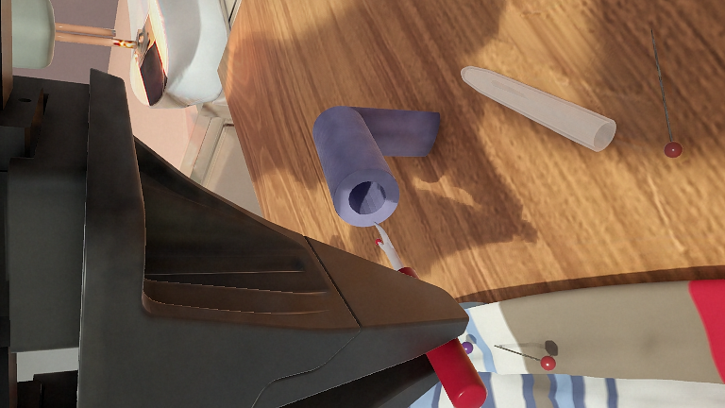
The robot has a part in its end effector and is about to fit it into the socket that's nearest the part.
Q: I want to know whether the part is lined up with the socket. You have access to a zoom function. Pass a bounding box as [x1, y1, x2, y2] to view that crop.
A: [280, 130, 450, 300]
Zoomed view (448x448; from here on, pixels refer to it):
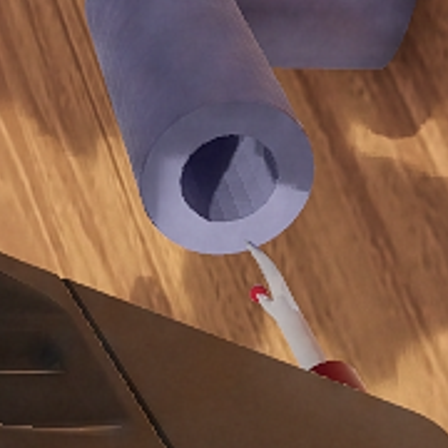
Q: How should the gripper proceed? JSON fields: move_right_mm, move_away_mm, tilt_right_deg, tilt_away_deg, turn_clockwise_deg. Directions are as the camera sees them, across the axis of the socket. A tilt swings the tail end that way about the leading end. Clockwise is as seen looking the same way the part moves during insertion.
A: {"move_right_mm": 0.6, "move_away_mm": 0.9, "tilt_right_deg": -3, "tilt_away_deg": 3, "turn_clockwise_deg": 0}
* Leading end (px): x=248, y=240
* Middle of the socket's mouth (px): x=229, y=179
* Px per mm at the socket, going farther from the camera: 7.2
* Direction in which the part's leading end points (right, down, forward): [-0.23, -0.44, 0.87]
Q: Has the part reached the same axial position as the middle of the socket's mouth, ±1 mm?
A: No
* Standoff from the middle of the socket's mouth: 14 mm
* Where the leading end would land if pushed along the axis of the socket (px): x=221, y=175
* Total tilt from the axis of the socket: 4 degrees
